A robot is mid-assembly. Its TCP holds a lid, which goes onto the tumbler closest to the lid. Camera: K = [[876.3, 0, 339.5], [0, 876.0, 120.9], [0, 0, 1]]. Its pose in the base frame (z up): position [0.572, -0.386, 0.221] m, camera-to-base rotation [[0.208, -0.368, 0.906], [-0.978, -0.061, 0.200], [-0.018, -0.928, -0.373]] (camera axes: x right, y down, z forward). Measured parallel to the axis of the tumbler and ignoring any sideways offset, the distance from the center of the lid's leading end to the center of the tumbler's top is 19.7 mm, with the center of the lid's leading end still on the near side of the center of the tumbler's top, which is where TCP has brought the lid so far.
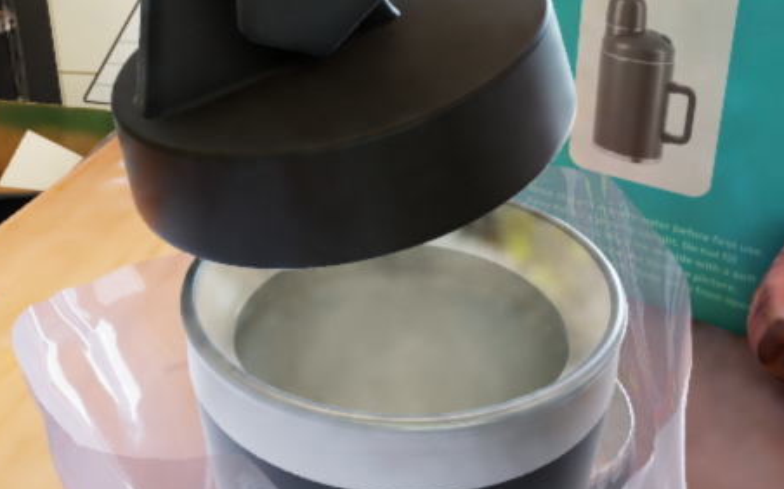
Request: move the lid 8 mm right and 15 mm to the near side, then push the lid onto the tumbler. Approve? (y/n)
No. Tilt the lid's upper end 12° right and 9° to the far side, pivoting on its lower end. Then make that move, and push it straight on.
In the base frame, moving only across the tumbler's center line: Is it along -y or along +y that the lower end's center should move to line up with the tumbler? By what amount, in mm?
11 mm -y
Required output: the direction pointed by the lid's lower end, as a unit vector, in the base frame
[0.18, -0.17, -0.97]
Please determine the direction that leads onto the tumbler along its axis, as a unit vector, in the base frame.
[0.00, 0.00, -1.00]
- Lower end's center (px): (348, 123)
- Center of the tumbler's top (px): (399, 273)
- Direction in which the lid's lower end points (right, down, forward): [0.22, 0.84, 0.49]
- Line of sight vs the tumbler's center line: 58°
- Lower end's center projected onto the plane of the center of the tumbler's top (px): (349, 226)
